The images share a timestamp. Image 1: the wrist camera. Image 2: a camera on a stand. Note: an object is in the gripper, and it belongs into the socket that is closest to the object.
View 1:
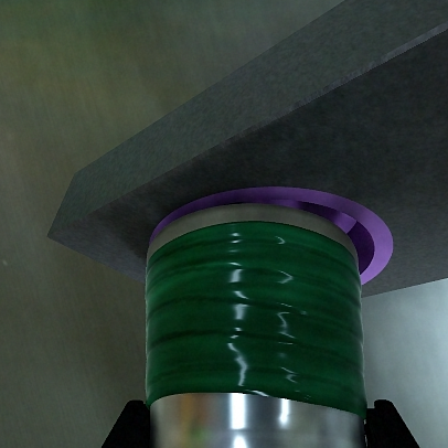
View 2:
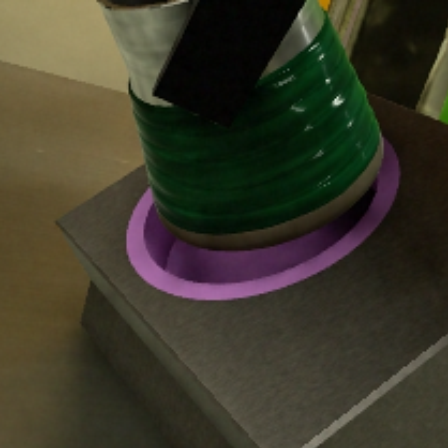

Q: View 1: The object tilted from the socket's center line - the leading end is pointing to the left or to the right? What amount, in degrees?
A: 0°
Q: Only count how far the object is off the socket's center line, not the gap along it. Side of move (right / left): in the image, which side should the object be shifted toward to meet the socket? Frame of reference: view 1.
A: Right
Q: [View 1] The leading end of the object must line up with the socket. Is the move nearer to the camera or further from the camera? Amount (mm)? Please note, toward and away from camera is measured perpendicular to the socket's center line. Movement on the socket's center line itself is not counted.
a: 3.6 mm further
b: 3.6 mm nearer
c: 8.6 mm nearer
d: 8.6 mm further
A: a
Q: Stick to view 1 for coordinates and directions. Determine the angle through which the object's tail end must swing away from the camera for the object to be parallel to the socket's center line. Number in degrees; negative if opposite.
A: 1
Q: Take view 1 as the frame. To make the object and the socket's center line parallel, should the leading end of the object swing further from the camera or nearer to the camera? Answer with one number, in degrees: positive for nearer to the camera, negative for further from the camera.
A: 1
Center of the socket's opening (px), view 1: (267, 259)
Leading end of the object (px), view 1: (250, 263)
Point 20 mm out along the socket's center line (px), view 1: (272, 335)
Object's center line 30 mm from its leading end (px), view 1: (253, 393)
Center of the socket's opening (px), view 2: (256, 196)
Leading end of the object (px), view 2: (266, 172)
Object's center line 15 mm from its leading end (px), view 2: (249, 121)
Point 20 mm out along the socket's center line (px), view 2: (231, 128)
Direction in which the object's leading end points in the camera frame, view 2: [0.30, 0.68, 0.67]
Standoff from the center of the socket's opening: 2.7 mm
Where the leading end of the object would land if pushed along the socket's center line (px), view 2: (269, 181)
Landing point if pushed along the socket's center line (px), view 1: (250, 254)
